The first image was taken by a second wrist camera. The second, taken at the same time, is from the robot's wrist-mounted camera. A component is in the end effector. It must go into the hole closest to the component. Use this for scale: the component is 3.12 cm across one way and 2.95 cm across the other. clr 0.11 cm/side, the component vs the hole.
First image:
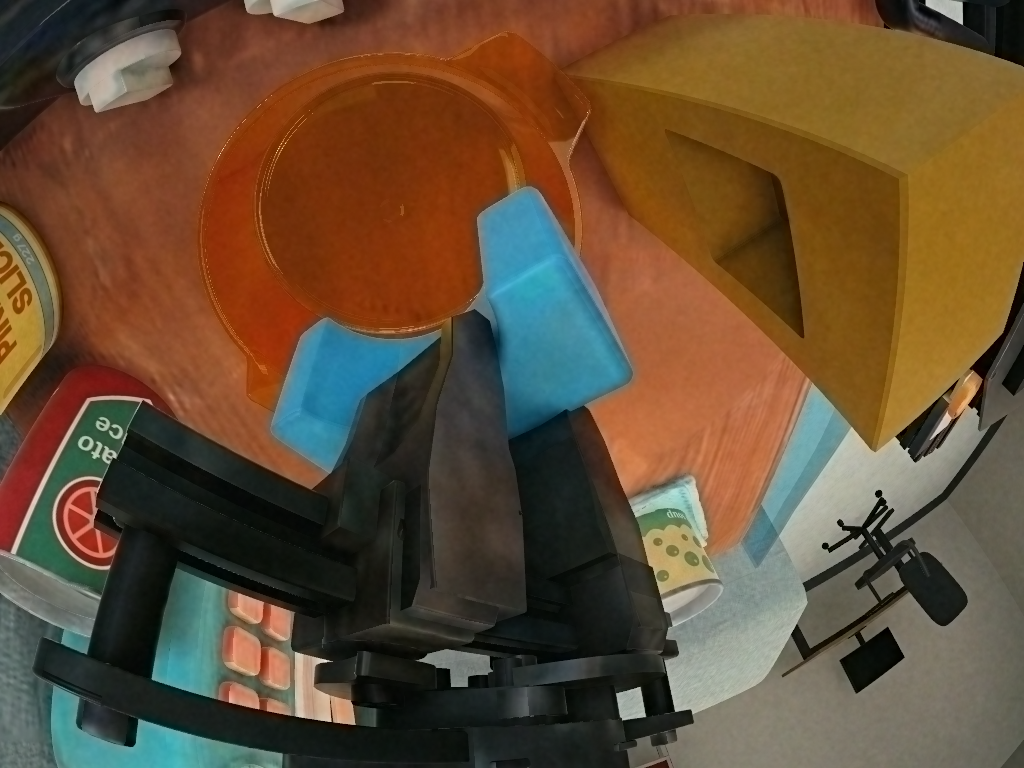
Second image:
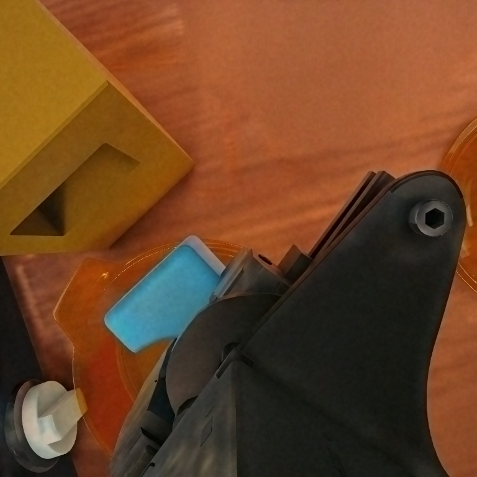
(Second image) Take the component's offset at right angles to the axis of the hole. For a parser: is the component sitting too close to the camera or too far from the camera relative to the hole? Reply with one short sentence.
It is too far from the camera.

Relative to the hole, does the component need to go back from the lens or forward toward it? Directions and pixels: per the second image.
Forward toward the lens, 9 mm.

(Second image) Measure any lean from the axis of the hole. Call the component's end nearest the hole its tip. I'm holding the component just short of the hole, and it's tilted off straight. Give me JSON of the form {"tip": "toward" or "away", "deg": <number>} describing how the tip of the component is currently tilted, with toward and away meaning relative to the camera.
{"tip": "toward", "deg": 7.8}

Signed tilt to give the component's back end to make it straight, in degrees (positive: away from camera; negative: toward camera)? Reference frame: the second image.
-7.8°

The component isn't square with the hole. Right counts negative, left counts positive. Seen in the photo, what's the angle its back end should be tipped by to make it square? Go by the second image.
1.6°

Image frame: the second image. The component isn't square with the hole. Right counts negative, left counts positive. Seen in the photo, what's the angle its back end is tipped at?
-1.6°

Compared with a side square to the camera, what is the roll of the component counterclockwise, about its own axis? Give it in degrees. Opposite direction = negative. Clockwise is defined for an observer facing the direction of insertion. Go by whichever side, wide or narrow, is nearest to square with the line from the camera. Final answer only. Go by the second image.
12.9

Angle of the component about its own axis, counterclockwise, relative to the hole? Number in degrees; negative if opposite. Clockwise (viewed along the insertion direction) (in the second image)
-0.4
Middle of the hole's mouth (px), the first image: (738, 229)
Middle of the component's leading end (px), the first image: (585, 276)
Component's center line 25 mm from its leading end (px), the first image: (471, 338)
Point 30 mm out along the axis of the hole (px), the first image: (598, 317)
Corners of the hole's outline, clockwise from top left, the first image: (662, 127), (779, 176), (804, 341), (712, 260)
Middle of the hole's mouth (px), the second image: (81, 194)
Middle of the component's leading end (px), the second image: (150, 271)
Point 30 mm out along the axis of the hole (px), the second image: (153, 274)
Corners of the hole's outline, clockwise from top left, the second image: (7, 235), (104, 142), (140, 162), (63, 236)
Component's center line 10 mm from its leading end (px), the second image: (174, 296)
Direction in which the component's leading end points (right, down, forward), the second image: [-0.68, -0.73, -0.08]
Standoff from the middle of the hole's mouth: 28 mm
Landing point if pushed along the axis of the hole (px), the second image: (88, 202)
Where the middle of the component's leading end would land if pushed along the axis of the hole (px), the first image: (706, 201)

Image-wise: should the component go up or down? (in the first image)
Down

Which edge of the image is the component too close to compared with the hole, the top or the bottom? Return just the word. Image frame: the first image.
top

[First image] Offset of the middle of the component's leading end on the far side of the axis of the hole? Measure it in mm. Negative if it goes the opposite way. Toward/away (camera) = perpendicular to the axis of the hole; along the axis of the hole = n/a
6

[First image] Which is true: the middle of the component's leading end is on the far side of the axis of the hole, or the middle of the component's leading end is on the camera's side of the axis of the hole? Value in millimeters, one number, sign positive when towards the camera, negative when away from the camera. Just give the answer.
-6

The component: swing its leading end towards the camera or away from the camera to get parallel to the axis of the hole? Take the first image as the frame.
Away

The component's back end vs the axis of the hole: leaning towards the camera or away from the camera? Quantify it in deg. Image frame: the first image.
6.3 degrees away
